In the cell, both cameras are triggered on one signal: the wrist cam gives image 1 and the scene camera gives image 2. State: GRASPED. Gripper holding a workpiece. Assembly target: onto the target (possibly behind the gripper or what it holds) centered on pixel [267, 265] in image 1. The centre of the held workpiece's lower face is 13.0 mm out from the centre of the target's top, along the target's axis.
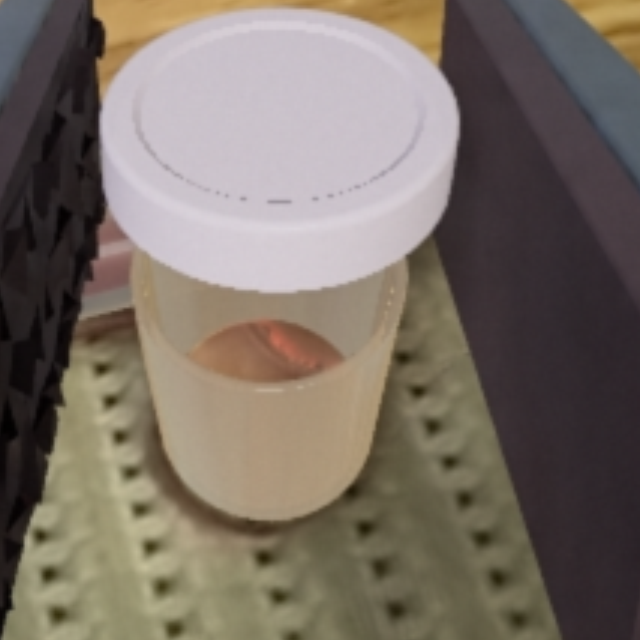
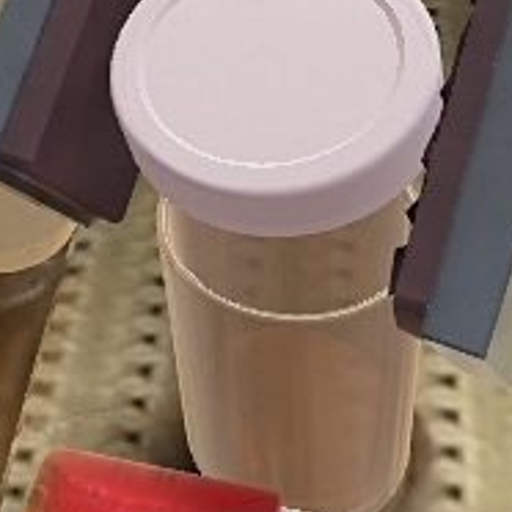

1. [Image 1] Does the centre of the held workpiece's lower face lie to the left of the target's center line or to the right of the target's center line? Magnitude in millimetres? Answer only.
0 mm
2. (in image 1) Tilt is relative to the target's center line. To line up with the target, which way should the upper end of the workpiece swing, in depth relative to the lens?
Toward the lens
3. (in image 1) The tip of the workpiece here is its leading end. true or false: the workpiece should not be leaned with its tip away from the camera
false
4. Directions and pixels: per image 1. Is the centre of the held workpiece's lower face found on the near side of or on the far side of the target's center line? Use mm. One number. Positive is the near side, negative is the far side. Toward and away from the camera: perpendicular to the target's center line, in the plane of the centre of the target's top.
0
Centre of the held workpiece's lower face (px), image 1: (274, 169)
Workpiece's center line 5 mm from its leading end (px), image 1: (276, 112)
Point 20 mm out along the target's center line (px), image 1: (271, 109)
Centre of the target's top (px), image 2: (287, 215)
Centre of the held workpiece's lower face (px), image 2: (277, 98)
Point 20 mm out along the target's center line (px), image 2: (278, 27)
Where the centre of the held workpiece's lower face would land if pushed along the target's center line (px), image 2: (282, 215)
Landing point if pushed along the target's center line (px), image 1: (271, 264)
